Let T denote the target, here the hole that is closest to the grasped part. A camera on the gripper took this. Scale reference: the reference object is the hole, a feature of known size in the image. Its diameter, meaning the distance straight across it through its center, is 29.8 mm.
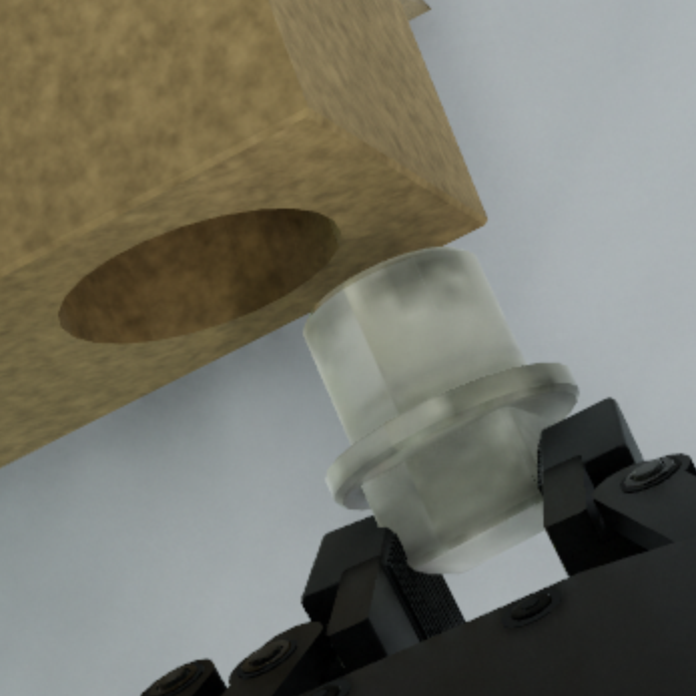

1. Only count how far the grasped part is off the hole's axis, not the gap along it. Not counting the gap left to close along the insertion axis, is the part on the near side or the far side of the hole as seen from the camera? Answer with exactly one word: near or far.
near
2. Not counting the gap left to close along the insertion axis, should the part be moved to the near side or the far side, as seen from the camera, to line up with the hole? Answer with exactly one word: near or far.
far
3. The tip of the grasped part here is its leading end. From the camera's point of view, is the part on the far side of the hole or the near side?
The near side
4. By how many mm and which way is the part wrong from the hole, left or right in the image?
17 mm right
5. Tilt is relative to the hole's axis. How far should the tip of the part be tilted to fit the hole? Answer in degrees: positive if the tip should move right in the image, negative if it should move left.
+3°
